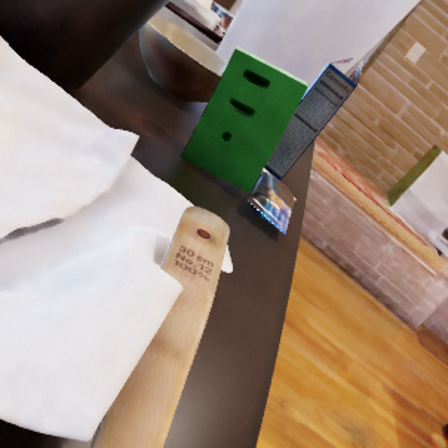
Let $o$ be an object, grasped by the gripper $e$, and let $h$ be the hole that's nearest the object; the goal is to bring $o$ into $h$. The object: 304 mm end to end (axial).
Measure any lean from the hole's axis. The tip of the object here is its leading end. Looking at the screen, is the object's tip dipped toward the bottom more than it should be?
No
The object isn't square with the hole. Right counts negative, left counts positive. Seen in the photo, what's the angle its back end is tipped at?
2°
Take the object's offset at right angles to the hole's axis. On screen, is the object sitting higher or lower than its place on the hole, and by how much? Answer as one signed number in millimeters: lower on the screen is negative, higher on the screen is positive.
-5 mm
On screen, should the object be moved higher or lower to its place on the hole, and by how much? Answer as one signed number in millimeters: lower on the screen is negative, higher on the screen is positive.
+5 mm
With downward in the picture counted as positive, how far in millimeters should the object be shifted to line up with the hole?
-5 mm
